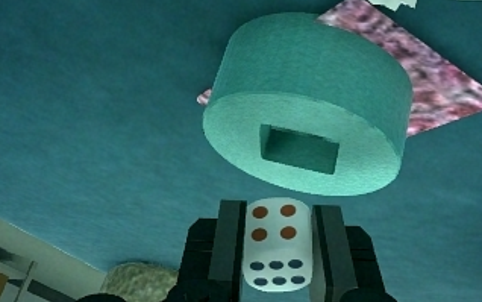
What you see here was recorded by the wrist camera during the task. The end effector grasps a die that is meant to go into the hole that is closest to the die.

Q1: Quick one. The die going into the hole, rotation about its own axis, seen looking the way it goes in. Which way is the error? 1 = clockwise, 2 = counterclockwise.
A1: 2

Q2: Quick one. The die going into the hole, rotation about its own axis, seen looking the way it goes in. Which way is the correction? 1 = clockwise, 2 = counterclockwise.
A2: 1

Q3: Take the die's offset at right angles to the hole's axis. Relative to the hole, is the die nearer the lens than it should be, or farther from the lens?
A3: Nearer

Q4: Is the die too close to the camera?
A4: Yes.

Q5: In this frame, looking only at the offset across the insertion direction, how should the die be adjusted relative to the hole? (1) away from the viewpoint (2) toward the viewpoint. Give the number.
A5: 1

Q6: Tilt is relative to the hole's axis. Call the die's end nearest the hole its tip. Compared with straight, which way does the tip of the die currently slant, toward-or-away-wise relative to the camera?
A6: Away from the camera

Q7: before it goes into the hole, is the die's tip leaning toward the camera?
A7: no

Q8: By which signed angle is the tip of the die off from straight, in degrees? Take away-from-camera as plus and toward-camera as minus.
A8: +20°

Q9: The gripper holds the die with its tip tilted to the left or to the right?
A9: The tip is tilted to the left.

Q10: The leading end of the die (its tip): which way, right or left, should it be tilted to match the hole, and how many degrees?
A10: Right, 10°

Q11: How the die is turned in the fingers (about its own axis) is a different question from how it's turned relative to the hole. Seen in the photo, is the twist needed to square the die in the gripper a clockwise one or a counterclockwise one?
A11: It's a clockwise twist.

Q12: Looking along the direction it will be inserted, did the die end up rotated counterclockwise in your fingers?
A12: Yes
